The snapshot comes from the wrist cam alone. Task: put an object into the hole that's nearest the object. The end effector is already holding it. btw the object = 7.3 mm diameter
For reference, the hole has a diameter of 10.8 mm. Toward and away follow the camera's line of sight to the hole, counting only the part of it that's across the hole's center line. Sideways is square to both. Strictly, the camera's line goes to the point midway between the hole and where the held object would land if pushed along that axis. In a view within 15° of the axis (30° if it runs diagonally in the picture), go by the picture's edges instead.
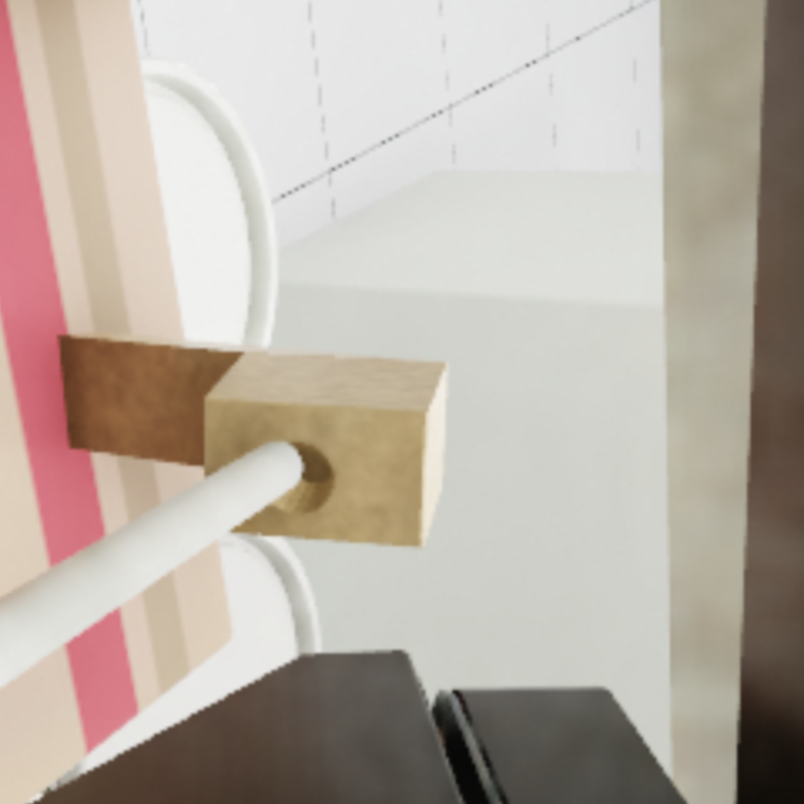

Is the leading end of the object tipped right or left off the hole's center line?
Right
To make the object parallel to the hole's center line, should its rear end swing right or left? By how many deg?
9.1° right
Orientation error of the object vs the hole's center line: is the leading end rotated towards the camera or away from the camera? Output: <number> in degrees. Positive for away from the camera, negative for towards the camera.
0.5
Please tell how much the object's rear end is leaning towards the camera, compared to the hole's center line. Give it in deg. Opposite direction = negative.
0.5
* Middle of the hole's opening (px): (296, 478)
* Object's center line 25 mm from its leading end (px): (216, 504)
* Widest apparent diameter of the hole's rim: 76 px
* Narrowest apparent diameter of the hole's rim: 71 px
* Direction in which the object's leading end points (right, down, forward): [0.39, -0.19, 0.90]
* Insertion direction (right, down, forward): [0.26, -0.29, 0.92]
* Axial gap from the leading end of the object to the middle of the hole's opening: 2.5 mm
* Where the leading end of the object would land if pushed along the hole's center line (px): (281, 460)
